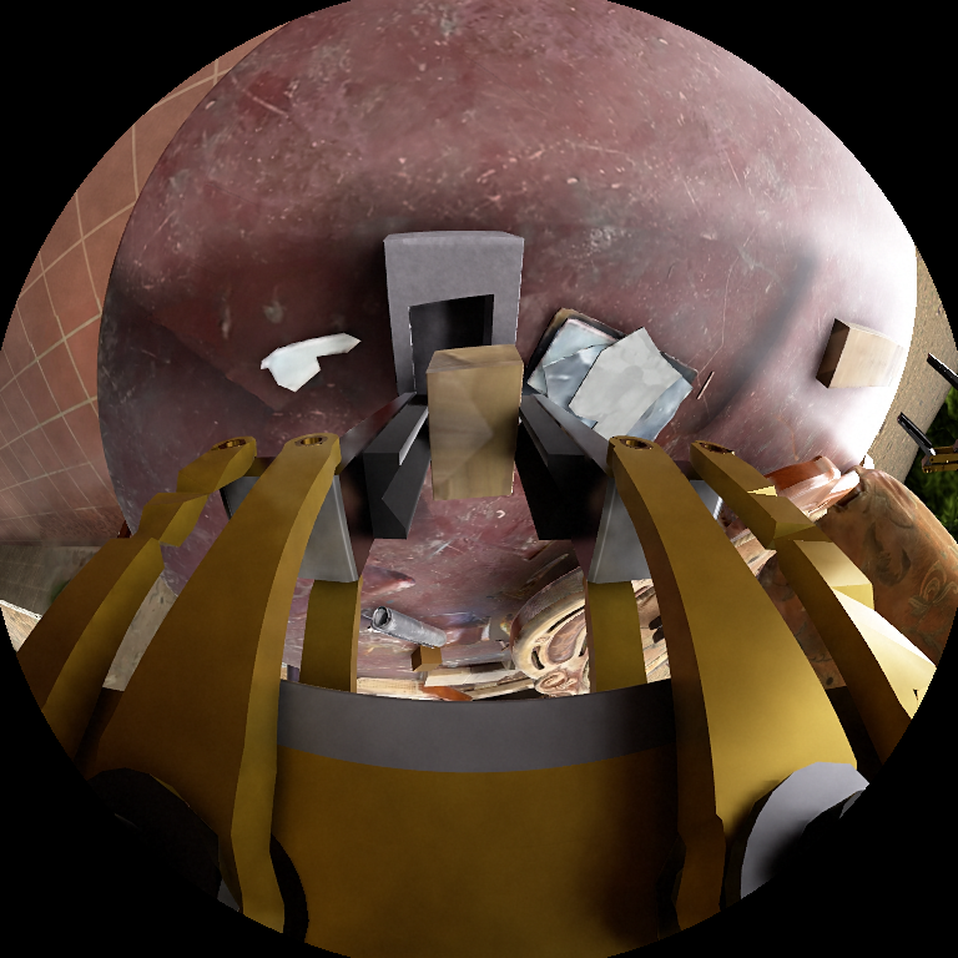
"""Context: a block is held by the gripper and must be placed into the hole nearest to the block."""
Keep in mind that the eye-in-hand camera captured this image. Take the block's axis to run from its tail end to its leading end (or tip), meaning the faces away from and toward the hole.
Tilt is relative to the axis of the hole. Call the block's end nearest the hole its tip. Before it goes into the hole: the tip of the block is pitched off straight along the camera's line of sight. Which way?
Away from the lens

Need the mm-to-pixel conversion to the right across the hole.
2.5

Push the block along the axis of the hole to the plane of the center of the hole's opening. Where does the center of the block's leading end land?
[469, 395]

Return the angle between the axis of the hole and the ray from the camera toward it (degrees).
26

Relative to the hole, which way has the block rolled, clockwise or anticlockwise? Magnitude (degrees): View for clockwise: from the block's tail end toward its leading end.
1 deg clockwise

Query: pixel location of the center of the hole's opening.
[452, 360]

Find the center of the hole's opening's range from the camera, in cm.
13.9 cm

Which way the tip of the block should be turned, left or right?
It should be turned to the left.

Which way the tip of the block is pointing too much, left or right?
It points too much to the right.

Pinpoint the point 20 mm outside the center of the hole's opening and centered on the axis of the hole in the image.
[458, 384]

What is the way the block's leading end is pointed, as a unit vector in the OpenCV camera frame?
[-0.02, -0.58, 0.81]

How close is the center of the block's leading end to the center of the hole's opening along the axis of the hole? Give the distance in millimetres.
8.7 mm

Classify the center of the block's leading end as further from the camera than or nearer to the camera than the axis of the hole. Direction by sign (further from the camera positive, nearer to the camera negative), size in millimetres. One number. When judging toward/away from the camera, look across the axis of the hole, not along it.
18.3

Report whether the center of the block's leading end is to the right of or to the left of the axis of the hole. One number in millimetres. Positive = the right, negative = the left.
3.1

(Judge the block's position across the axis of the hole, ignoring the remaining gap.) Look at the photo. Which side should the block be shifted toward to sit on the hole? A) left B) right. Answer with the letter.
A

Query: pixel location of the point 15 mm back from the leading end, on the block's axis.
[473, 422]

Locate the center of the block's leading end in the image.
[473, 406]
